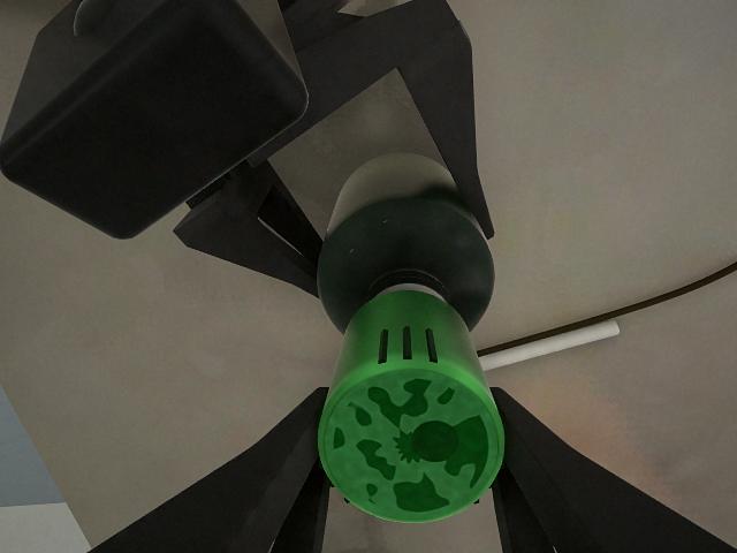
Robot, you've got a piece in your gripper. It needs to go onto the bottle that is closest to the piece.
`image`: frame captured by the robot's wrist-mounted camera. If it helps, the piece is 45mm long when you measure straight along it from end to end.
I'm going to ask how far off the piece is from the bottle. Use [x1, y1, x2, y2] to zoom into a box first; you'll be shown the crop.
[250, 180, 610, 540]
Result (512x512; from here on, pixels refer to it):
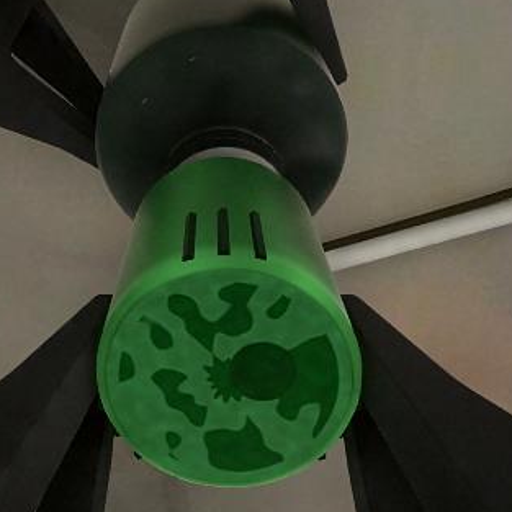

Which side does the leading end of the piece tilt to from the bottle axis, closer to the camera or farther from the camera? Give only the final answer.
Farther

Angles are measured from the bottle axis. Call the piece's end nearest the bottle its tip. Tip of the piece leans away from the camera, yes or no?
Yes

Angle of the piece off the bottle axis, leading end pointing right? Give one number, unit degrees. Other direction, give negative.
1

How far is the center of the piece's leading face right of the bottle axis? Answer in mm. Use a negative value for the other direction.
-0.9

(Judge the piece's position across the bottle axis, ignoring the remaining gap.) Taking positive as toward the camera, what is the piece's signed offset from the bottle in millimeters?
-5.5 mm

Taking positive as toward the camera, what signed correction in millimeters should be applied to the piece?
+5.5 mm
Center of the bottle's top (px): [224, 205]
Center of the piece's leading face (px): [222, 243]
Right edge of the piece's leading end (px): [315, 238]
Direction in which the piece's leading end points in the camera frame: [0.06, -0.27, 0.96]
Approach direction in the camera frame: [0.04, -0.43, 0.90]
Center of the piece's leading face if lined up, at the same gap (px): [225, 219]
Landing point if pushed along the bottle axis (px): [221, 228]
